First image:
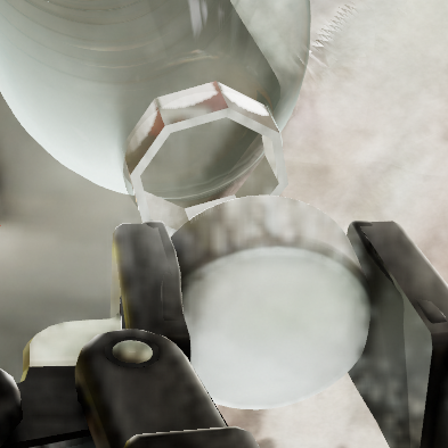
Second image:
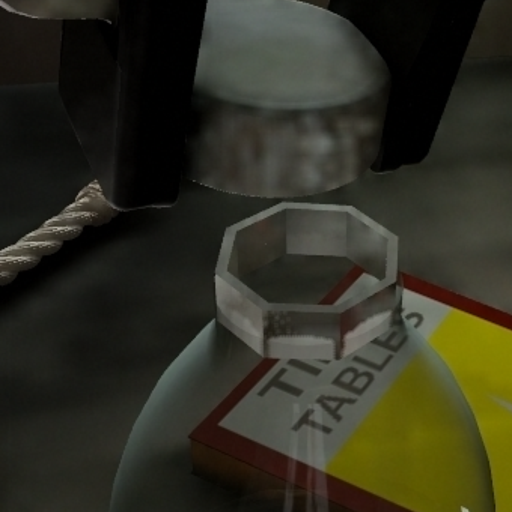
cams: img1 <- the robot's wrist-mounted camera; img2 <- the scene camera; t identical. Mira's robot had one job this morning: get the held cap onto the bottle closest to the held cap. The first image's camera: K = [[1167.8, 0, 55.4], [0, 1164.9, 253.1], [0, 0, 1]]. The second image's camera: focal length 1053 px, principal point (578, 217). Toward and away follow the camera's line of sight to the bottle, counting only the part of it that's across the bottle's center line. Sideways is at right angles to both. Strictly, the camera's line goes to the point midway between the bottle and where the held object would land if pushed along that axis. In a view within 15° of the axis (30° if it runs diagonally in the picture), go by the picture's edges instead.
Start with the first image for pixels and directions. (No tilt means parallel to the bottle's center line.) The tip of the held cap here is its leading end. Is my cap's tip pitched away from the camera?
Yes.

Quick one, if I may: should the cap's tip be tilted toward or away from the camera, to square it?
Toward

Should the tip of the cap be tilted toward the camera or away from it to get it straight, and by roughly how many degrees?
Toward the camera, 5°

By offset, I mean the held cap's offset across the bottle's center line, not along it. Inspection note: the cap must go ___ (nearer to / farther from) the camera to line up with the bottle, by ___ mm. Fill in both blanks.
Nearer to, 8.0 mm

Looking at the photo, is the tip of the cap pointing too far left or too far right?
It's pointing too far right.

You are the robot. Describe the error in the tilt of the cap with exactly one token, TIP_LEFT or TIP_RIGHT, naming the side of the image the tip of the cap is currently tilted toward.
TIP_RIGHT

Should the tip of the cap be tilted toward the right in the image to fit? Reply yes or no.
no
